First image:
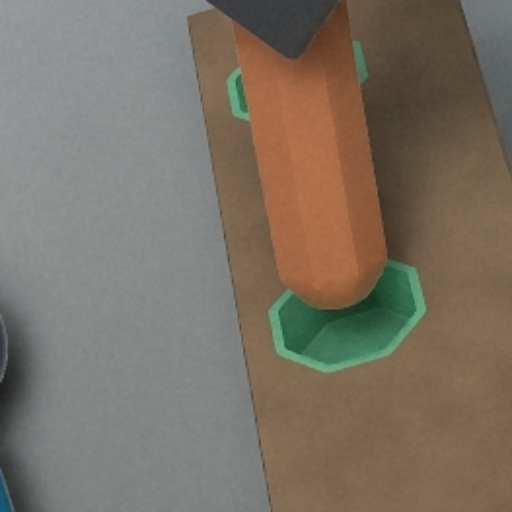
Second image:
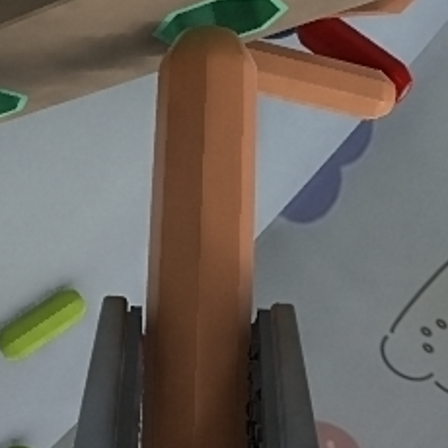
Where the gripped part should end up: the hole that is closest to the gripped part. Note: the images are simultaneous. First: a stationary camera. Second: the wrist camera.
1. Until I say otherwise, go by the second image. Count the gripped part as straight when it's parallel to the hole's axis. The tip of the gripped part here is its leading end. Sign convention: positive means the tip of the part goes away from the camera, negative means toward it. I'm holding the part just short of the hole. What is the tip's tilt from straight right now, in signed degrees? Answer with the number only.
3.2

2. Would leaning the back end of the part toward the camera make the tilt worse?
Yes

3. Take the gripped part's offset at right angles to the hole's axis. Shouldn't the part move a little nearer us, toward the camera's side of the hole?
Yes

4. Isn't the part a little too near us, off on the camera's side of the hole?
No
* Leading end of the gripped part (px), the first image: [337, 291]
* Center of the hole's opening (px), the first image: [346, 310]
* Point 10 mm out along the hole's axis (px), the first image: [331, 266]
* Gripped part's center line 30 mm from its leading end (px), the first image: [308, 126]
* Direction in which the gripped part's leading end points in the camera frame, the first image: [0.11, 0.86, 0.50]
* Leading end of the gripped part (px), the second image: [209, 35]
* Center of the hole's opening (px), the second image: [220, 21]
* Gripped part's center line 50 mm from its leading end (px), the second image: [199, 305]
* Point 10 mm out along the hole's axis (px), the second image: [232, 71]
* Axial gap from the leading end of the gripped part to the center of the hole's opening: 1.6 mm
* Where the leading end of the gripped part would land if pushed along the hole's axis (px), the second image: [207, 27]
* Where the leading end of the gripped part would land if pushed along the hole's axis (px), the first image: [340, 298]

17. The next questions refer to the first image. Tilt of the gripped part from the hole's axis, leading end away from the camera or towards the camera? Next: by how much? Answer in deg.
Towards, 11.5°

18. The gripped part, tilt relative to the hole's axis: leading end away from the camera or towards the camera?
Towards
